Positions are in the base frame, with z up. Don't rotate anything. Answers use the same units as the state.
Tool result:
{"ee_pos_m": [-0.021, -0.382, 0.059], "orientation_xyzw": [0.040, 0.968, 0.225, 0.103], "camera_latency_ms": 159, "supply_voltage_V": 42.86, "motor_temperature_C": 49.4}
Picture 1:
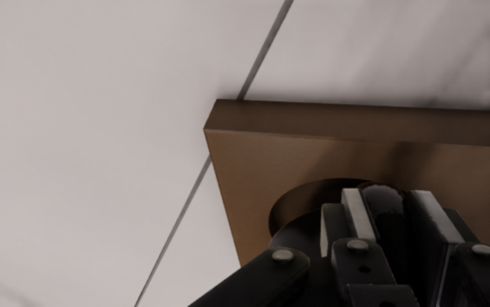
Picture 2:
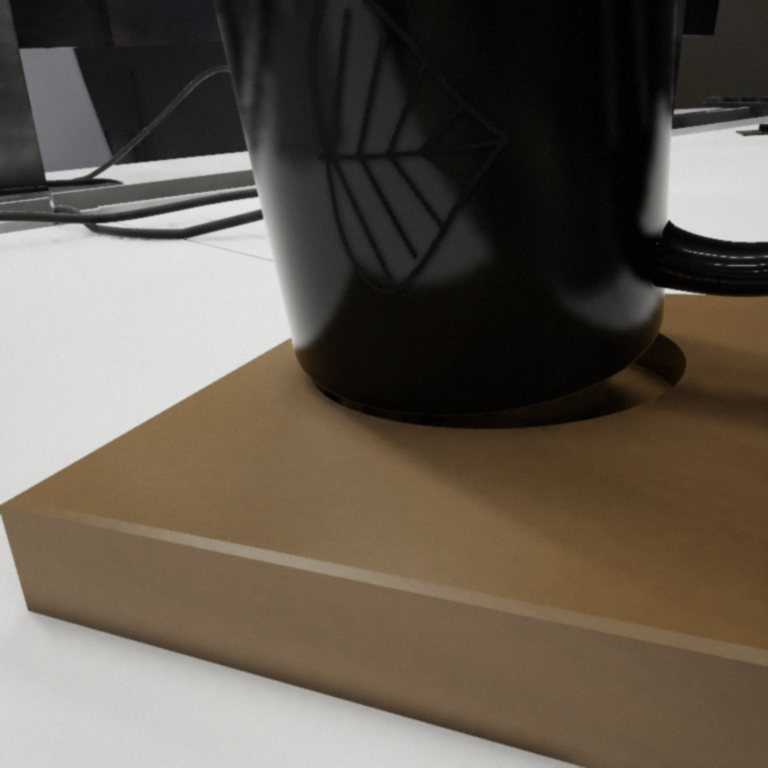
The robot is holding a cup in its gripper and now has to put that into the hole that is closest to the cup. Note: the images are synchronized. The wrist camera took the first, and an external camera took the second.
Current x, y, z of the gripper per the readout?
[-0.021, -0.382, 0.059]
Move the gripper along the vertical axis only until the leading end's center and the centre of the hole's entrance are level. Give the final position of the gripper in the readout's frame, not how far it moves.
[-0.021, -0.382, 0.051]
